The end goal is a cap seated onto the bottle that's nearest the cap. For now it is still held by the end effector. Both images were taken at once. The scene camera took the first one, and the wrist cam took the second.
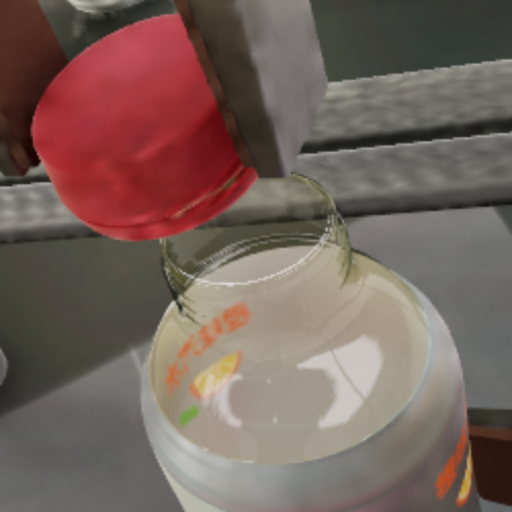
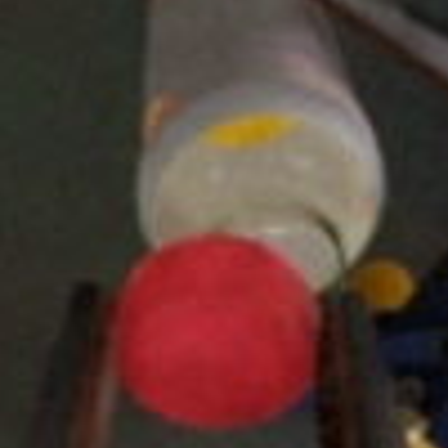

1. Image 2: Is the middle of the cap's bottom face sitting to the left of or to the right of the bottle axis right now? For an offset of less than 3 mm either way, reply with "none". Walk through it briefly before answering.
Leading end at [217, 302], bottle at [273, 288]
Gap along the axis ≈ 10.2 mm
Pushed straight on, it lands at [216, 273]
Its miss has a component of 55.6 px to the left
Scale that way ≈ 4.82 px/mm
Offset = 55.6 / 4.82 = 11.5 mm
Answer: Left
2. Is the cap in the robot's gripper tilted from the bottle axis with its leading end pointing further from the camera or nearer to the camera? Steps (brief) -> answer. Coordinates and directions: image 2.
If it were straight, the cap would be seen about 36° from end-on
It's seen about 45° from end-on
Its rear end leans 45 - 36 = 9° further from the camera, so its leading end points nearer to the camera
Answer: Nearer
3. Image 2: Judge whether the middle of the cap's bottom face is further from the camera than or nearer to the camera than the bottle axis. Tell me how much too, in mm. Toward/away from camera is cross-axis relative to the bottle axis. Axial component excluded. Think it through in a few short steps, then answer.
Image 2: leading end at [217, 302], bottle at [273, 288]
Image 1: leading end at [173, 160], bottle at [245, 224]
Let g be the gap along the axis, d the offset away from image 2's camera, and s the offset to the right in image 2
s ≈ -11.5 mm
In image 2 it looks 1.0 mm out along the axis: 0.58 g + 0.81 d + 0.04 s = 1.0
In image 1 it looks 14.0 mm out along the axis: 0.78 g - 0.57 d - 0.25 s = 14.0
Solving: g = 10.2 mm, d = -5.5 mm
Answer: Nearer, 5.5 mm
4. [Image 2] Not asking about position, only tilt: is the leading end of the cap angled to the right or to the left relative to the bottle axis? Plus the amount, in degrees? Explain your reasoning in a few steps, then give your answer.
Leading end at [217, 302]
10 mm back along its center line: [216, 339]
If it were straight, that would be at [219, 333]
The difference has a component of 3.9 px to the left
At about 5.27 px/mm, that's 3.9 / 5.27 = 0.7 mm
Its rear end leans asin(0.7 / 10) = 4° that way, so its leading end points to the right
Answer: Right, 4°
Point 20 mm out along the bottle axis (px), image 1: [215, 127]
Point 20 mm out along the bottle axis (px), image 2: [282, 348]
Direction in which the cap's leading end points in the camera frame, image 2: [0.06, -0.73, 0.68]
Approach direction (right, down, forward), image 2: [0.01, -0.62, 0.78]
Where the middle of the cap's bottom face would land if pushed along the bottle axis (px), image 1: [189, 205]
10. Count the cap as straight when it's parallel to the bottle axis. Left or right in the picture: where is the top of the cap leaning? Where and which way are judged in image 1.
Left
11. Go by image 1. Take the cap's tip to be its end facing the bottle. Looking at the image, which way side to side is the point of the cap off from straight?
Right
